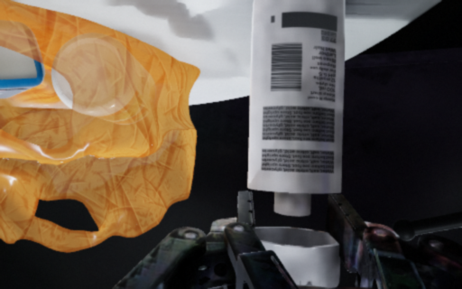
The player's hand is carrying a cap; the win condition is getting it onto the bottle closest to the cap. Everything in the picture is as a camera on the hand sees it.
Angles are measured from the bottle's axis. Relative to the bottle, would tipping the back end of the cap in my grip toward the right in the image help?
Yes
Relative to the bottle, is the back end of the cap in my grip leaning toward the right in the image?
No
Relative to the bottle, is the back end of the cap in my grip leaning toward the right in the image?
No
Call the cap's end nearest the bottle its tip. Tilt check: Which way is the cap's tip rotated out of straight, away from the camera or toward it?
The tip is rotated 3° toward the camera.
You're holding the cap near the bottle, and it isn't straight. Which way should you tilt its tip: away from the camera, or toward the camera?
away
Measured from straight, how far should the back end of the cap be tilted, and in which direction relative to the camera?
3°, toward the camera
